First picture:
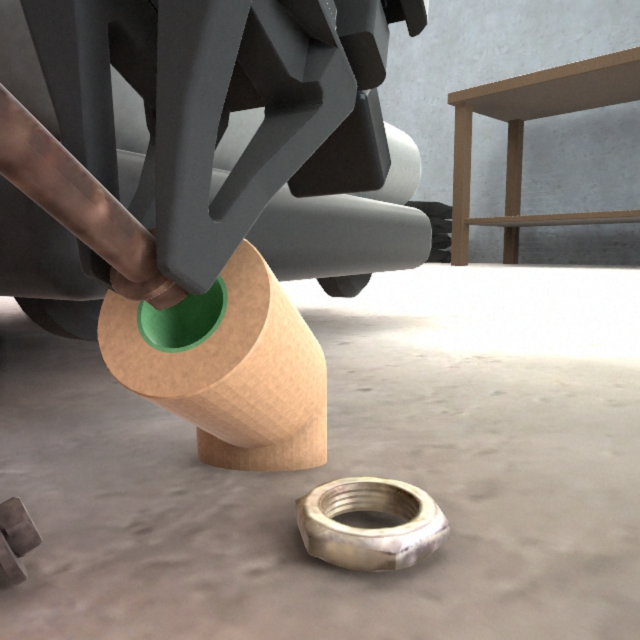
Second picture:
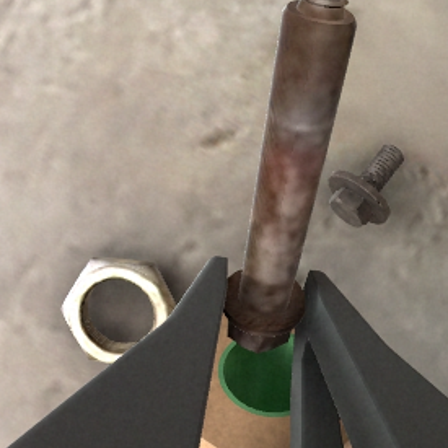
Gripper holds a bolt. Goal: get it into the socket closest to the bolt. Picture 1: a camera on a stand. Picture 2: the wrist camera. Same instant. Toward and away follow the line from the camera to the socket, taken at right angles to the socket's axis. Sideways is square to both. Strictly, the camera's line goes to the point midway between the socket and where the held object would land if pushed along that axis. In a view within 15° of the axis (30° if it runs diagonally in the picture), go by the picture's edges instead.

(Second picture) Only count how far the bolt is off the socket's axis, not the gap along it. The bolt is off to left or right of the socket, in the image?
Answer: Left
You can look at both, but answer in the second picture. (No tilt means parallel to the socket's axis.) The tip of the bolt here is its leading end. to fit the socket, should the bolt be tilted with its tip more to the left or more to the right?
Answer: right
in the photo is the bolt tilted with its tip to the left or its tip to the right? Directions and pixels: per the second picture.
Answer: left
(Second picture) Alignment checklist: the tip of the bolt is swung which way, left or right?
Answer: left
